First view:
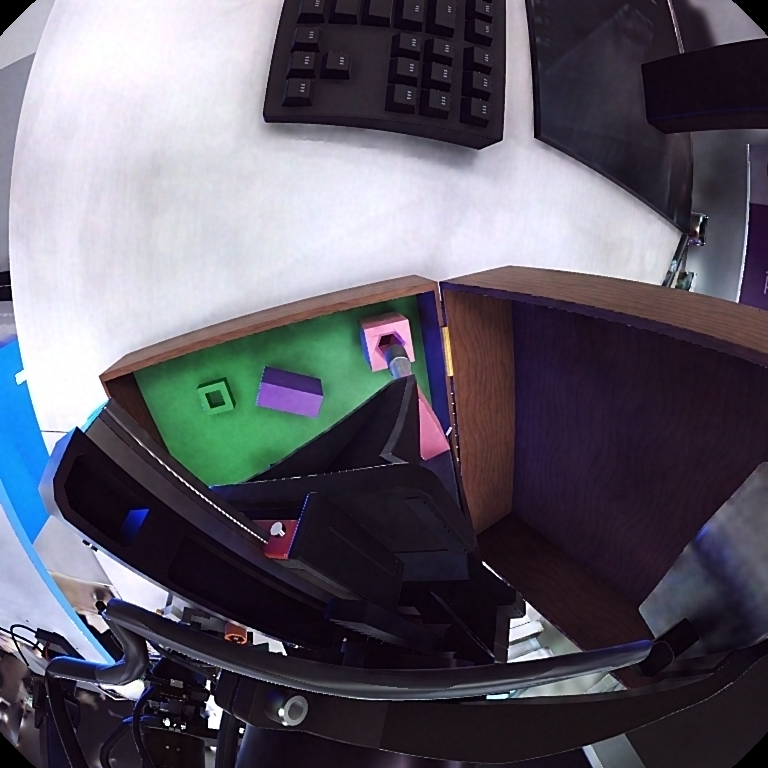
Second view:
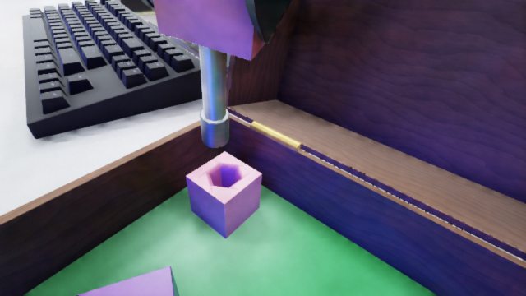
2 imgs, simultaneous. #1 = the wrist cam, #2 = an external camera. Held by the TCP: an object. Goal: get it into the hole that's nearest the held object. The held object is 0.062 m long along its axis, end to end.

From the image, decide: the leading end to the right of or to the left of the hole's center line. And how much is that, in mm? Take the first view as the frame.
Left, 2.4 mm

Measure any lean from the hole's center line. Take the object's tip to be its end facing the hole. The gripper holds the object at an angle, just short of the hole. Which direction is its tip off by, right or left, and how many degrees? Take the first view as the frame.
Right, 5 degrees

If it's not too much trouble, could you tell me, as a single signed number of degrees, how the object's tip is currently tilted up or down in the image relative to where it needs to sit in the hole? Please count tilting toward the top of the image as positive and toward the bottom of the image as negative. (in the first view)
+10°

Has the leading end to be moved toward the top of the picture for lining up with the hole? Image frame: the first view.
No

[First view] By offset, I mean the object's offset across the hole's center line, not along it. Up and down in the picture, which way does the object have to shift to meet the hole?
Down
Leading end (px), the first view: (395, 353)
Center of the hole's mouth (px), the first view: (390, 346)
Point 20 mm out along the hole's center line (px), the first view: (399, 356)
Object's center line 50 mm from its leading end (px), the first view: (416, 413)
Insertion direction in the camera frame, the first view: [-0.22, -0.38, 0.90]
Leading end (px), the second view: (215, 138)
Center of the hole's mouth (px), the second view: (224, 174)
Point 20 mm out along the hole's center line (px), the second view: (223, 141)
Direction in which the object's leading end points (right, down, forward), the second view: [-0.12, 0.66, 0.74]
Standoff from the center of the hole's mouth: 21.1 mm
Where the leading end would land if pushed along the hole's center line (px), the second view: (217, 174)
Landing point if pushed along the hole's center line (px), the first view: (386, 342)
